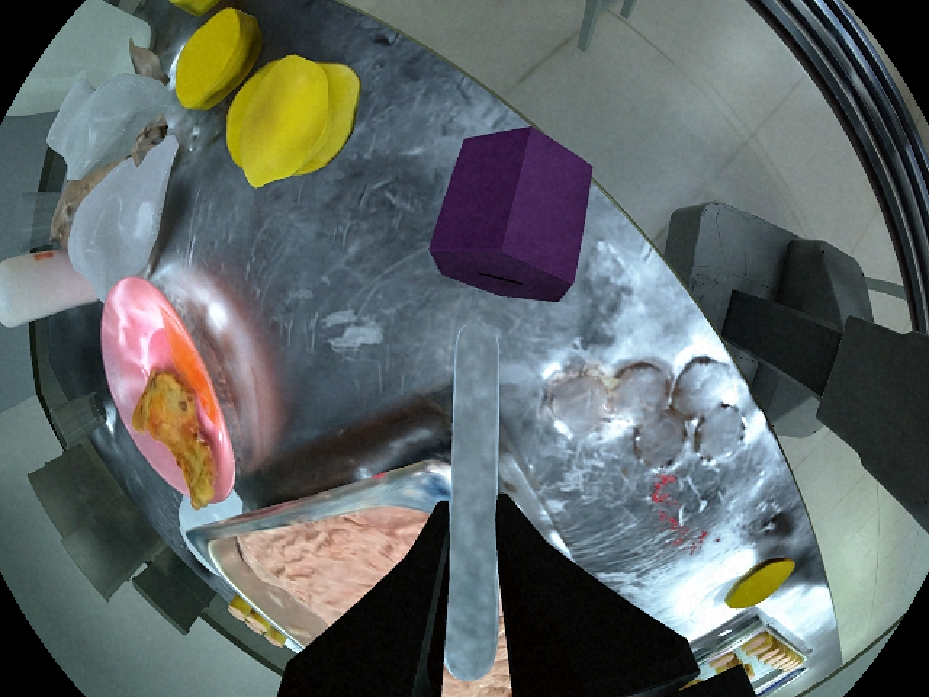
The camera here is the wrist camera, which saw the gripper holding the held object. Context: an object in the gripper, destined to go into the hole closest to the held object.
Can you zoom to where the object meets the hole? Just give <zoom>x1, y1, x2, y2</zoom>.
<zoom>300, 240, 580, 520</zoom>
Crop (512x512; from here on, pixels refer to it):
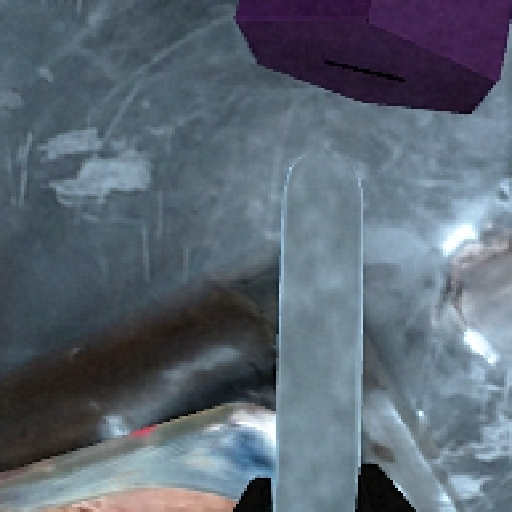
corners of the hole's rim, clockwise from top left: (322, 59), (406, 79), (405, 82), (323, 63)
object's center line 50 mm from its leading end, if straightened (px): (261, 389)
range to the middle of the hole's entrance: 13.1 cm
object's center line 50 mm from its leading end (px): (318, 404)
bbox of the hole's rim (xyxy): [322, 59, 406, 82]
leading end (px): (323, 149)
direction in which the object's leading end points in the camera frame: [0.03, -0.95, 0.31]
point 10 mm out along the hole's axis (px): (352, 117)
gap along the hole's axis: 17 mm

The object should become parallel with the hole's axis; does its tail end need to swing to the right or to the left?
left

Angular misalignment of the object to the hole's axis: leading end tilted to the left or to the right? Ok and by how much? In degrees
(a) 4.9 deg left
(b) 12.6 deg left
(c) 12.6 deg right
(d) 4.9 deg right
b

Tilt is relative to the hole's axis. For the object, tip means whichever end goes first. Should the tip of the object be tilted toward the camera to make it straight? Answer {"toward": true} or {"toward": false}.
{"toward": true}

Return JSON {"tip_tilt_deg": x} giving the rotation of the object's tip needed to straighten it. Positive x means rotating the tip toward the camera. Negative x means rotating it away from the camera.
{"tip_tilt_deg": 14.8}
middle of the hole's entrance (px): (364, 70)
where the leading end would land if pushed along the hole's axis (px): (343, 69)
